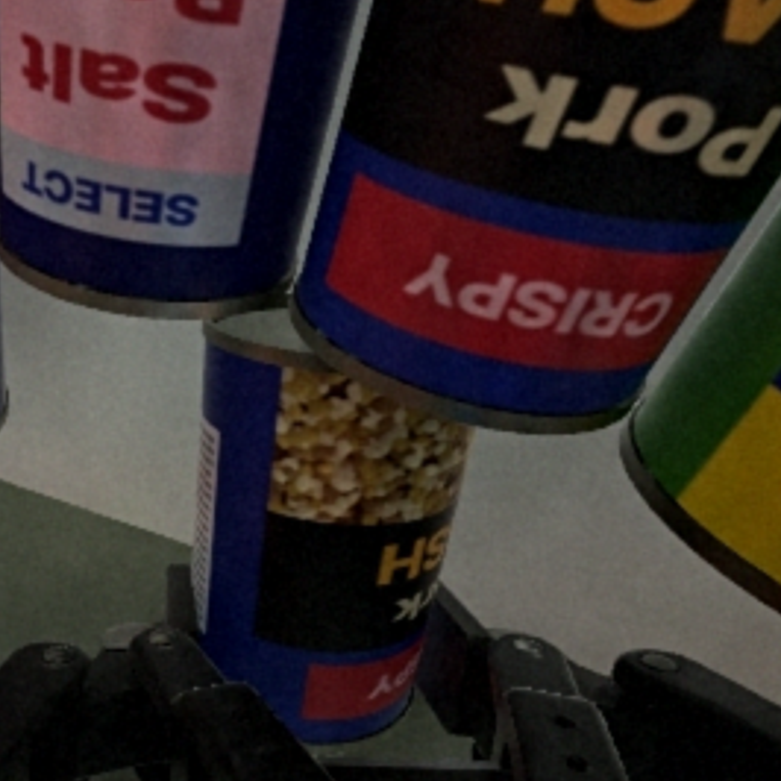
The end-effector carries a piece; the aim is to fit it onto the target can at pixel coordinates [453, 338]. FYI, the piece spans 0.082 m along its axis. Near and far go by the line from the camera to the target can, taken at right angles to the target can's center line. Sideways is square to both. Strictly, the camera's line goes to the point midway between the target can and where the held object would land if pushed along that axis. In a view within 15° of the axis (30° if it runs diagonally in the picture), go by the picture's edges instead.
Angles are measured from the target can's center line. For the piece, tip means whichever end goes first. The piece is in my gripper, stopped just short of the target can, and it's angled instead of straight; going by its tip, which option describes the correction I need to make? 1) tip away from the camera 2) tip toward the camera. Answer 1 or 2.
2
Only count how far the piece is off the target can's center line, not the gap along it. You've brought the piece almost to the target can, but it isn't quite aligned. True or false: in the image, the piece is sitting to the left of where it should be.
True
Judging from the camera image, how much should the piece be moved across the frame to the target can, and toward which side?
17.7 mm toward the right
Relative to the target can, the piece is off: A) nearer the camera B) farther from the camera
B
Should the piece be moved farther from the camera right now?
No
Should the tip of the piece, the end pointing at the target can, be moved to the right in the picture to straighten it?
Yes
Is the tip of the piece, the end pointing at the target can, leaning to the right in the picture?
No
